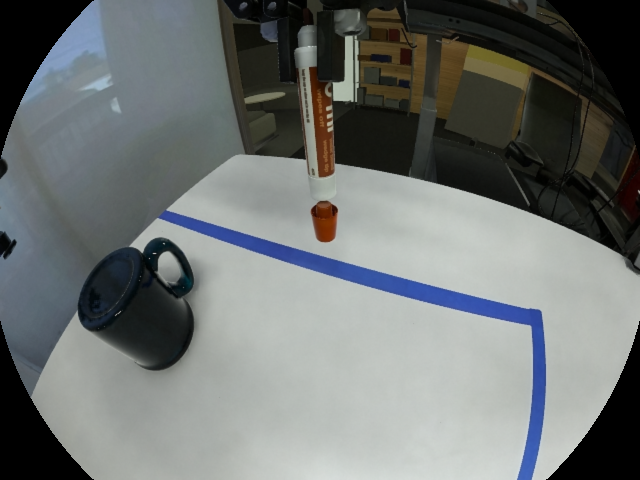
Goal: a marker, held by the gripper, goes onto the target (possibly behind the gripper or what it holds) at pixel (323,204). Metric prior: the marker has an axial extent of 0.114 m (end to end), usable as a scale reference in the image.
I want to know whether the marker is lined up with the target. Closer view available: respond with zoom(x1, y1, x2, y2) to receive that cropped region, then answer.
zoom(270, 120, 370, 220)
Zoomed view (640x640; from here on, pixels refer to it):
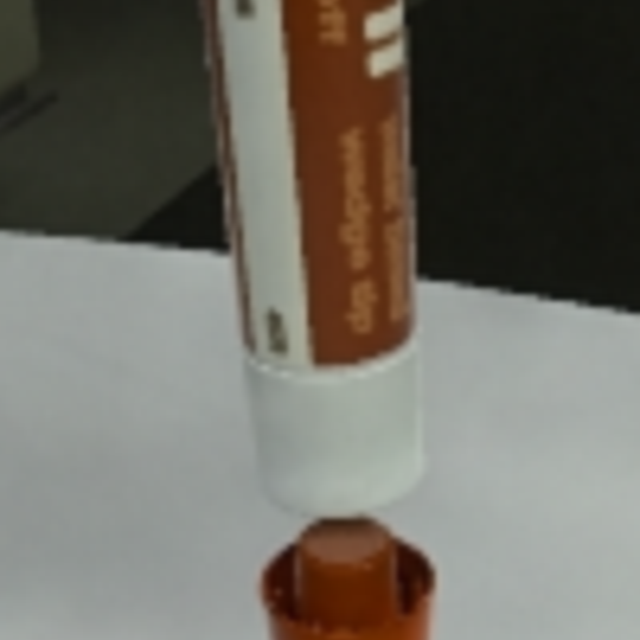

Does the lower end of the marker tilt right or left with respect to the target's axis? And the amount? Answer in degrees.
right, 1.1°

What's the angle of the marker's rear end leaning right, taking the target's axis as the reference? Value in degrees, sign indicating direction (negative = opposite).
-1.1

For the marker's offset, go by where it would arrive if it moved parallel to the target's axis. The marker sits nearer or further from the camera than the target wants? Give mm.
Further, 8 mm.

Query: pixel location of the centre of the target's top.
[344, 538]

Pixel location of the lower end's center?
[339, 472]

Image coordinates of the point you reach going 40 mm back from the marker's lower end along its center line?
[311, 108]

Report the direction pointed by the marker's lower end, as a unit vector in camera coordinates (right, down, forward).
[0.07, 0.71, 0.70]

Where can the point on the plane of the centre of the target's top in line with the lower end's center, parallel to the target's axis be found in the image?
[340, 491]
